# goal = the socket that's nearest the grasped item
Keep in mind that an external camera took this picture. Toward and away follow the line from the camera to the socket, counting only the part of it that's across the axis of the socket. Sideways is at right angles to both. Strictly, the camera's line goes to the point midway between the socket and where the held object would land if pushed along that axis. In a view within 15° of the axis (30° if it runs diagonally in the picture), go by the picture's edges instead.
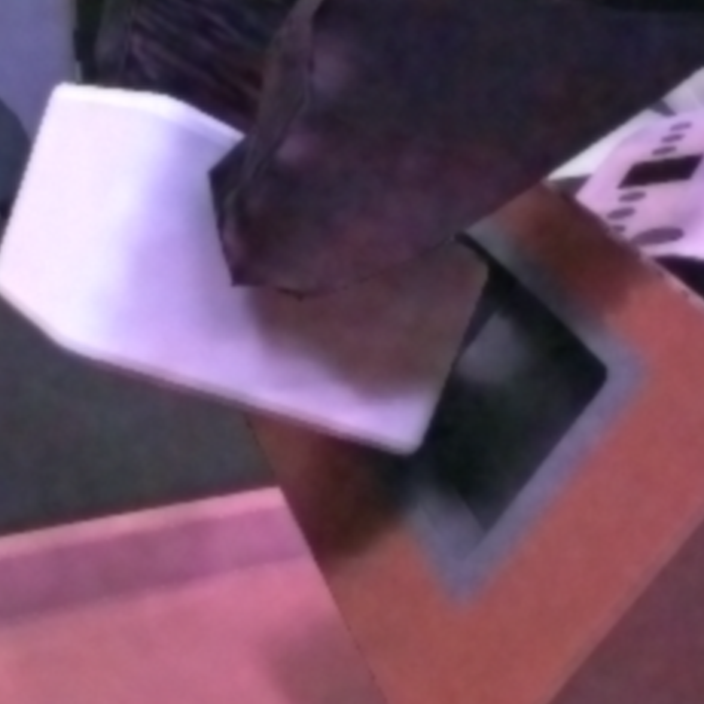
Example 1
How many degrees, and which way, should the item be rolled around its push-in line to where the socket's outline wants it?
14.8° clockwise.
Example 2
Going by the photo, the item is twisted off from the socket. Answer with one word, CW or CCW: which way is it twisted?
CCW
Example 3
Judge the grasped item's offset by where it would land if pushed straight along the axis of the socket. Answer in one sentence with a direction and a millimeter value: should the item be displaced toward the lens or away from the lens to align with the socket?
It should be displaced 10 mm toward the lens.
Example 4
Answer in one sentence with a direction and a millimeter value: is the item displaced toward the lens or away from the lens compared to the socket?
It is displaced 10 mm away from the lens.
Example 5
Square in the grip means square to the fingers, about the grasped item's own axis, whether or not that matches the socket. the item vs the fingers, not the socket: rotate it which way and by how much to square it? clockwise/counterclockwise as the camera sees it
clockwise, 6.1°
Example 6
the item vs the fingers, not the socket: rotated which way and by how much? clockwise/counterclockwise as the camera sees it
counterclockwise, 6.1°
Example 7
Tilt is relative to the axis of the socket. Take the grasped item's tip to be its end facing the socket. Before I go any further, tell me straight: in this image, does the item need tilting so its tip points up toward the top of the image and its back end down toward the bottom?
No
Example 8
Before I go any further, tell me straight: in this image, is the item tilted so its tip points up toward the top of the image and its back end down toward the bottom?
Yes
